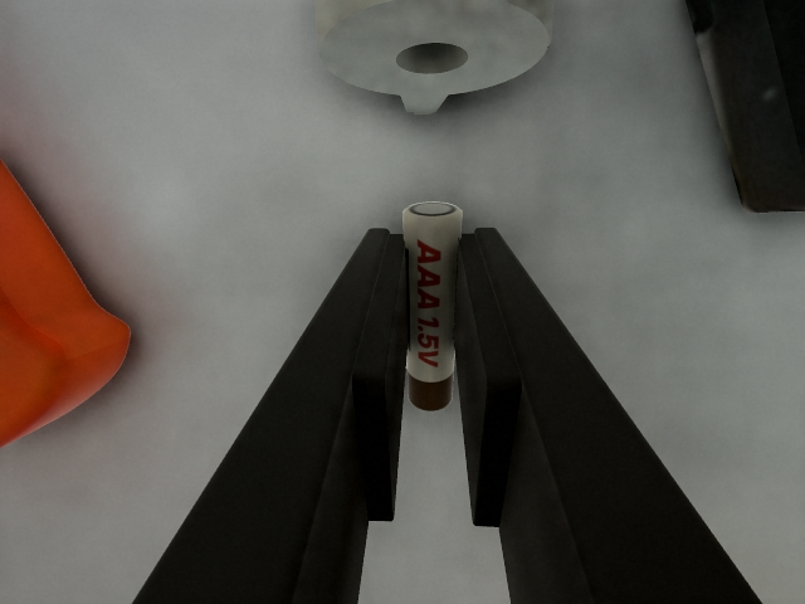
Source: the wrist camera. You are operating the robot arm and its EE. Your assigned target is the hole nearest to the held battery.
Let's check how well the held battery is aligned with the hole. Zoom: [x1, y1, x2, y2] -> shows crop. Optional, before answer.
[240, 0, 700, 460]
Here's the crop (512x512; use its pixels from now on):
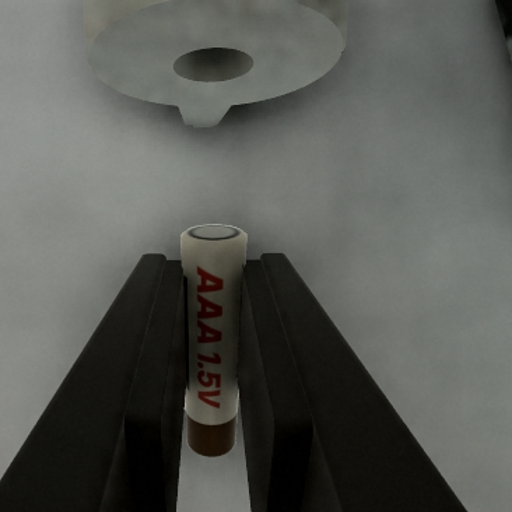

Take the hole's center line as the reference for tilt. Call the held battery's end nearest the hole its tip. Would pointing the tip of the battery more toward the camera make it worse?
Yes
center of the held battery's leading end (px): (213, 231)
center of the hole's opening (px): (213, 66)
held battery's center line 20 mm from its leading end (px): (212, 343)
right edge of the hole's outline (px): (253, 64)
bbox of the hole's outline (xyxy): [173, 47, 253, 81]
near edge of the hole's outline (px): (213, 47)
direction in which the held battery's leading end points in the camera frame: [-0.03, -0.86, -0.50]
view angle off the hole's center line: 69°
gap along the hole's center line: 22.7 mm
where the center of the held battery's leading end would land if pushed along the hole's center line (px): (214, 67)
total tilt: 19°
